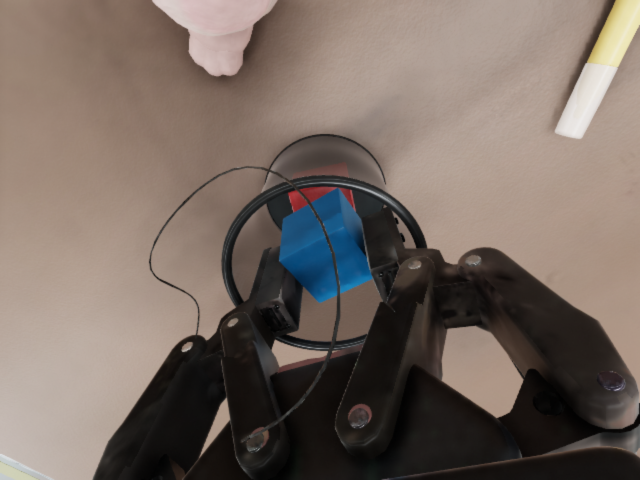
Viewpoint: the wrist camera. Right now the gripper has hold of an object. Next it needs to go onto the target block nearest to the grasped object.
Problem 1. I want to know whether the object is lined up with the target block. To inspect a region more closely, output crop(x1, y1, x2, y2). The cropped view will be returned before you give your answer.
crop(220, 160, 370, 310)
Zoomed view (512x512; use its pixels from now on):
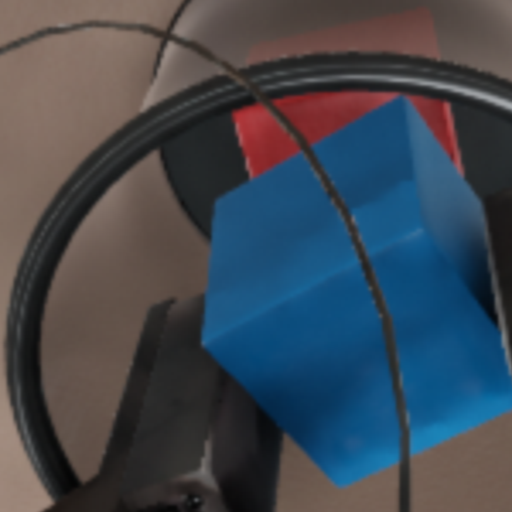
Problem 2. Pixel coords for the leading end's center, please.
(365,223)
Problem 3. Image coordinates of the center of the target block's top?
(356,185)
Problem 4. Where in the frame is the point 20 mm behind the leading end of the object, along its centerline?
(372,303)
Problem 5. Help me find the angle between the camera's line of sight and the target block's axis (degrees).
25
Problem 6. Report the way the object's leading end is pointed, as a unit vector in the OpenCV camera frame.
[-0.03, -0.61, 0.79]
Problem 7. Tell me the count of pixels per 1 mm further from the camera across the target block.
5.4
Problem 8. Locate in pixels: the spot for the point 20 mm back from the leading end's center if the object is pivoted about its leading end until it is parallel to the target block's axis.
(365,286)
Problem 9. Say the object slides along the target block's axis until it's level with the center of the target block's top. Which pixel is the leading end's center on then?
(366,183)
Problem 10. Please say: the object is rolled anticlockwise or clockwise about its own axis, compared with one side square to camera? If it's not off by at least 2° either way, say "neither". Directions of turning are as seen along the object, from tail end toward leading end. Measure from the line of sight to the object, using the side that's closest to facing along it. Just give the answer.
Anticlockwise
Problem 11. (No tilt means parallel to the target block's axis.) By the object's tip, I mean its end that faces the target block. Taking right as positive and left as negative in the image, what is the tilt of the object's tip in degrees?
-3°
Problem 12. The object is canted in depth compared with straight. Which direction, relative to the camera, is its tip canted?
Toward the camera
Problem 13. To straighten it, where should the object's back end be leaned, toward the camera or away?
It should be leaned toward the camera.
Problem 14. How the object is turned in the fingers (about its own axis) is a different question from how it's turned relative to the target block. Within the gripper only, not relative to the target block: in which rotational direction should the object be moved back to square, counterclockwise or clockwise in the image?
Clockwise
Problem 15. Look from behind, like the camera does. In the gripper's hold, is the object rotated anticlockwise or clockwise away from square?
It's rotated anticlockwise by 11 degrees.
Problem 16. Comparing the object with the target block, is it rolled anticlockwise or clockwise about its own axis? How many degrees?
20° anticlockwise
